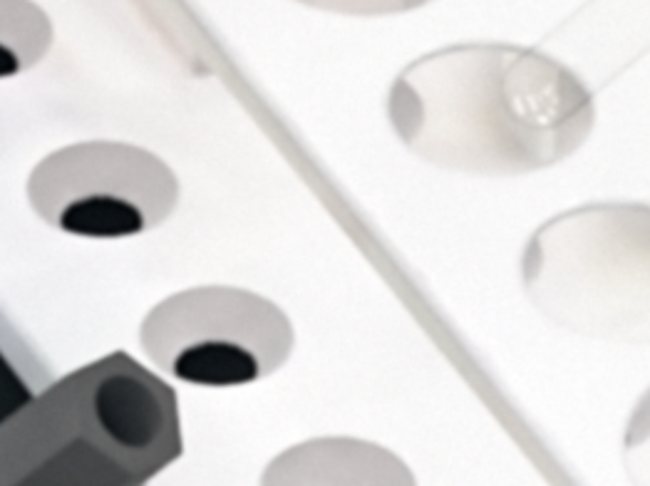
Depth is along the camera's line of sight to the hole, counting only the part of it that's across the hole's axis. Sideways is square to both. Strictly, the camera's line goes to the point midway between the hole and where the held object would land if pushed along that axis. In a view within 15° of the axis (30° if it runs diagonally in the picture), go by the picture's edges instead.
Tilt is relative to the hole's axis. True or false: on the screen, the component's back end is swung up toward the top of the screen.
True
